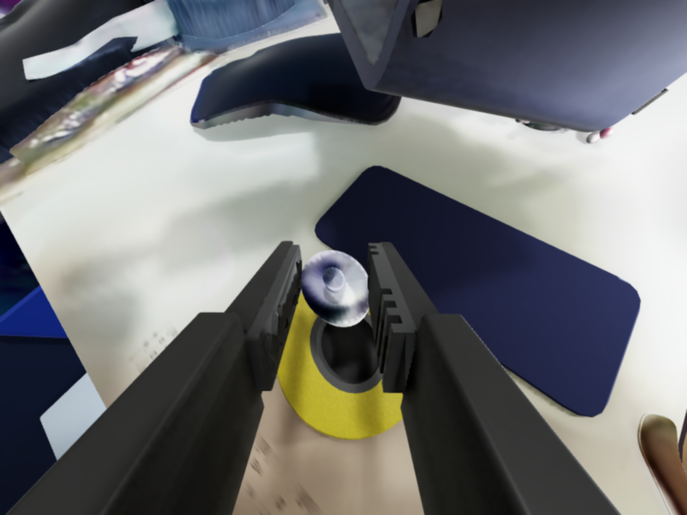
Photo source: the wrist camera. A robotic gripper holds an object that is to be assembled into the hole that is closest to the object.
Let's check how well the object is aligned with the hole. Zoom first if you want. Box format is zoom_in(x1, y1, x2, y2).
zoom_in(230, 160, 470, 400)
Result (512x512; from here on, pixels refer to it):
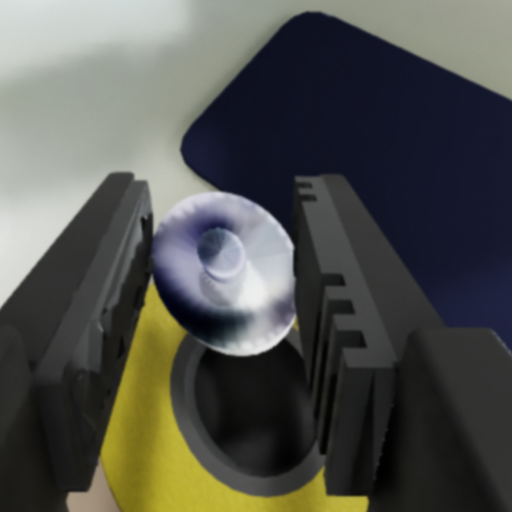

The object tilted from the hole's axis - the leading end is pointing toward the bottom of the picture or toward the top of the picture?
up

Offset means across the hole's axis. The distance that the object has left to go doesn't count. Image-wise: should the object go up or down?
Down

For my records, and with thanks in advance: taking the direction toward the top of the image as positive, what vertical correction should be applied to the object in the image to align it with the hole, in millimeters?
-16.8 mm
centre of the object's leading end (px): (230, 281)
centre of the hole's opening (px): (250, 394)
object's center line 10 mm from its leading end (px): (228, 269)
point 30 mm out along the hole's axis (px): (230, 389)

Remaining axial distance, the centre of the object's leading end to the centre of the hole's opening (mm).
Can't tell exactly when looking along the axis: about 19 to 30 mm. A look from the side would help.
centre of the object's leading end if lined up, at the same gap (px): (234, 390)
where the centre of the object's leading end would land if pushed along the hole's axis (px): (246, 310)
